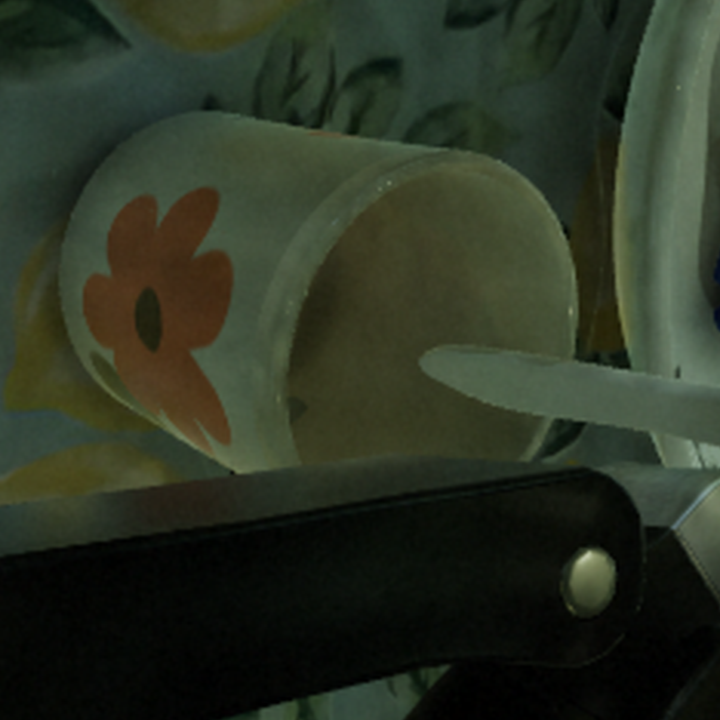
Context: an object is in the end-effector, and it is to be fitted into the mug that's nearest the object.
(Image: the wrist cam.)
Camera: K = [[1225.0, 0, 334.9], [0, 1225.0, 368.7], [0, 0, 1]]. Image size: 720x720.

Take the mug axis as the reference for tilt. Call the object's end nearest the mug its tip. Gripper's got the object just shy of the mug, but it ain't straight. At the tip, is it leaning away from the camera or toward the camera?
Away

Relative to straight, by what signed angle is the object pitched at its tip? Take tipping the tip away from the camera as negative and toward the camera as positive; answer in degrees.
-17°

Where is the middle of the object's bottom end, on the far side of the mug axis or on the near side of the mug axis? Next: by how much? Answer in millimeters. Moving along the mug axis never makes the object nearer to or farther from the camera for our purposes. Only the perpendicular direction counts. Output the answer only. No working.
near side, 13 mm

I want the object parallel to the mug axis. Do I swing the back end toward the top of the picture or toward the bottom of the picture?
down

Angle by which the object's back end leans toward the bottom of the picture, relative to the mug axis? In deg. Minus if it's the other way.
-5

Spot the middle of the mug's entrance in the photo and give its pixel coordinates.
[440, 356]

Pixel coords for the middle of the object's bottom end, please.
[423, 364]

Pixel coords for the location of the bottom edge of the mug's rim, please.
[376, 530]

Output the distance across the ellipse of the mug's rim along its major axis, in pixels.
370 px

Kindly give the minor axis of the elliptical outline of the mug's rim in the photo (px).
269 px

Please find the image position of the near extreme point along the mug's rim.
[300, 304]

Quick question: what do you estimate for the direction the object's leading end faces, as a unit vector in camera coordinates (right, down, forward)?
[-0.37, -0.07, 0.93]

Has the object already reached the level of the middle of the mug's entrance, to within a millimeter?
no

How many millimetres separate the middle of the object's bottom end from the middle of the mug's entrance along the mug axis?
10 mm

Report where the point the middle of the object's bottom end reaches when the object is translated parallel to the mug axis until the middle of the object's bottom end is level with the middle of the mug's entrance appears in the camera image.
[392, 352]
